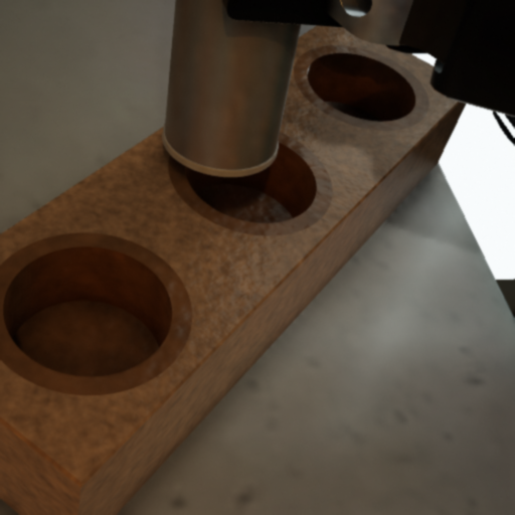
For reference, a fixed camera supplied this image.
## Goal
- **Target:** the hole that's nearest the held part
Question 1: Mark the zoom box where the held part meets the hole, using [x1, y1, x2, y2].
[90, 0, 400, 310]
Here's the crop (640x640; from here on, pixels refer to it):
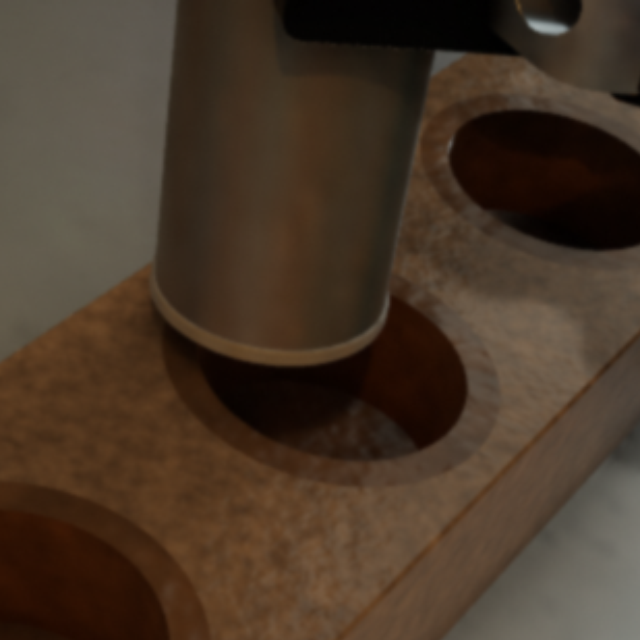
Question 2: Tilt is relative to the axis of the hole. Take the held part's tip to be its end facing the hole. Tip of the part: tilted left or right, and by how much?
Right by 3.3°
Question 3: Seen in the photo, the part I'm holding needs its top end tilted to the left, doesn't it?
No
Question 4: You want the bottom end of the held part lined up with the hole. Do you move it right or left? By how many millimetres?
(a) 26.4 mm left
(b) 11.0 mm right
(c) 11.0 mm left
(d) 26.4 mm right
b
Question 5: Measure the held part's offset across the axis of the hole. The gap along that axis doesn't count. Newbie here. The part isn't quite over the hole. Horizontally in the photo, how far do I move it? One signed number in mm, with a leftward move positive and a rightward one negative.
-11.0 mm
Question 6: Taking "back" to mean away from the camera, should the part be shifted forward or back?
forward
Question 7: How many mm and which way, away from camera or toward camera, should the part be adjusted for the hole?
2.2 mm toward the camera.
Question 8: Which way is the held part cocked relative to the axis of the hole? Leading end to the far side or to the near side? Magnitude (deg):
Near side, 4.2°
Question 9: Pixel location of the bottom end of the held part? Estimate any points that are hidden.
(269, 295)
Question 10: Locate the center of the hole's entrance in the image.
(333, 362)
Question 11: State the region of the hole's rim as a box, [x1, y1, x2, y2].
[197, 273, 467, 461]
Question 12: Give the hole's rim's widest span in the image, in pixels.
276 px
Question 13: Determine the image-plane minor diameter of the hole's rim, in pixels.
178 px
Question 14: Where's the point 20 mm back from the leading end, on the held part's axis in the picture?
(287, 167)
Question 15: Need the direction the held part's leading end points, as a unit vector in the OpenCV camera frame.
[-0.15, 0.73, 0.66]
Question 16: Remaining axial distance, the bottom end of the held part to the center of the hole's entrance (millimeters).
7.1 mm
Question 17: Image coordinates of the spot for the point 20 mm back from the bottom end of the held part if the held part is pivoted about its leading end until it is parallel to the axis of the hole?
(295, 175)
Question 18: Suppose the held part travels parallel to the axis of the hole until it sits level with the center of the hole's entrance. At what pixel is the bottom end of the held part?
(260, 334)
